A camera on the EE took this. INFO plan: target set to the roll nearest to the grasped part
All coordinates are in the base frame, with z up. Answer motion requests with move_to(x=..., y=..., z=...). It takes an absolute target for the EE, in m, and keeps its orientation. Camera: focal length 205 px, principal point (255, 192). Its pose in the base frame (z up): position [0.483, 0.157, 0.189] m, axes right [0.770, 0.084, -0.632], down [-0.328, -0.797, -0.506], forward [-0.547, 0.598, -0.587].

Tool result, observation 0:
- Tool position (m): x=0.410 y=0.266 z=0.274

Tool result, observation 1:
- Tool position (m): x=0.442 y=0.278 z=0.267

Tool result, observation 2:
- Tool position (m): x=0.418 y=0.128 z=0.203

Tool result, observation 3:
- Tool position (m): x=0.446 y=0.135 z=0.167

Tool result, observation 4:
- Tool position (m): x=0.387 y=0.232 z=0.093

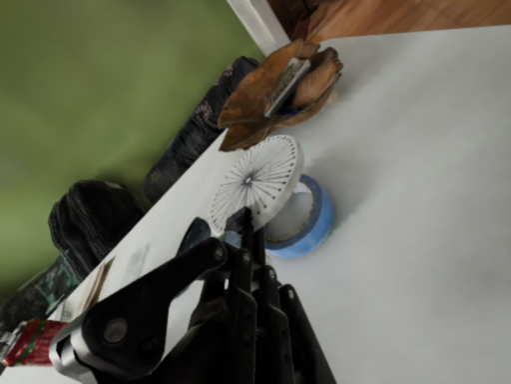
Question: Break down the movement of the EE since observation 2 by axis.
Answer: x=-0.031 y=0.104 z=-0.110
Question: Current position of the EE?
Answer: x=0.387 y=0.232 z=0.093
